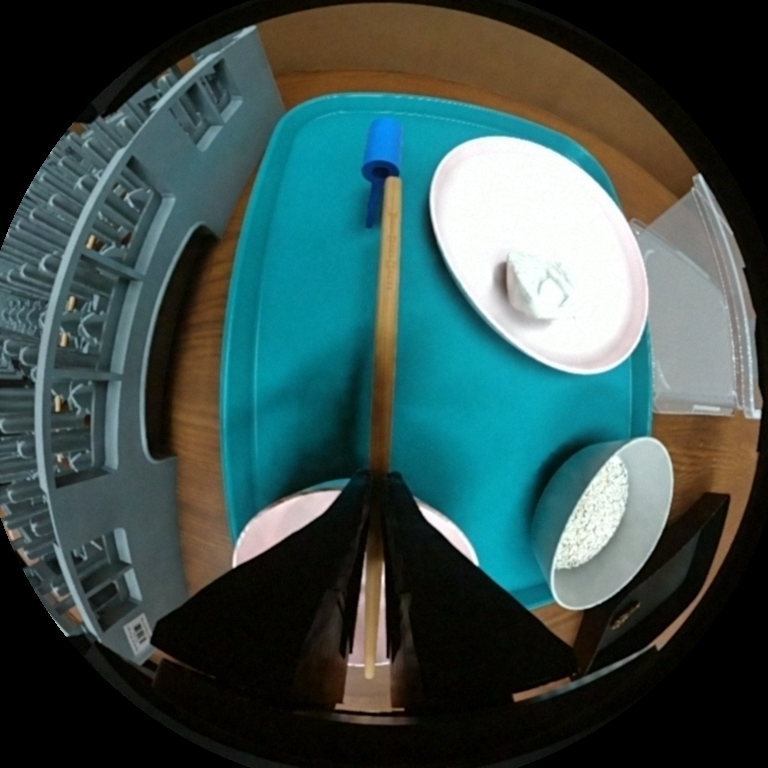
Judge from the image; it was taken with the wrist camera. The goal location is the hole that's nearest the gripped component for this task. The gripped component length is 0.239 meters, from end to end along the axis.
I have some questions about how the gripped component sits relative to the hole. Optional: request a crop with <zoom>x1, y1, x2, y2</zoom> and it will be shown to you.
<zoom>350, 150, 450, 250</zoom>
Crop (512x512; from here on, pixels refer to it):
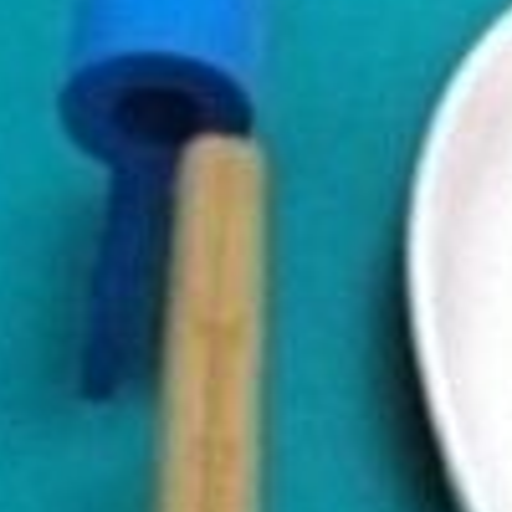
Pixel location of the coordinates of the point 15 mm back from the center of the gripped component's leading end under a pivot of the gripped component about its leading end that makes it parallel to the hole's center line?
[211, 284]
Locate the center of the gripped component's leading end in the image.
[221, 158]
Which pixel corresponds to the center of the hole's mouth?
[155, 116]
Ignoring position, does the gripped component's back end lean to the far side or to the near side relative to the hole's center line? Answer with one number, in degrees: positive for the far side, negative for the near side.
-2
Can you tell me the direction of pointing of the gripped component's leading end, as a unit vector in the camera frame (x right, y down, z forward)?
[0.05, -1.00, 0.06]
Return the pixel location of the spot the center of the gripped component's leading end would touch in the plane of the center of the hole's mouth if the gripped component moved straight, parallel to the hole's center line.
[226, 99]
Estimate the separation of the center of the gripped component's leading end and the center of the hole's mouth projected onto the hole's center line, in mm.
8.0
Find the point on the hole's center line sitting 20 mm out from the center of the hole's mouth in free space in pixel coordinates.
[137, 273]
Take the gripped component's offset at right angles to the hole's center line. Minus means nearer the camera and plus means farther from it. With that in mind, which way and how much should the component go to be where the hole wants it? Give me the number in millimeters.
+3.2 mm
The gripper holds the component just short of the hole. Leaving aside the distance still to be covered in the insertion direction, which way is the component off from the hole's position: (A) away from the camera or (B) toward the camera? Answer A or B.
B
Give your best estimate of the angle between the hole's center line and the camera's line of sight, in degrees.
45
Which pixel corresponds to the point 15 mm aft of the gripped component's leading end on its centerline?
[215, 281]
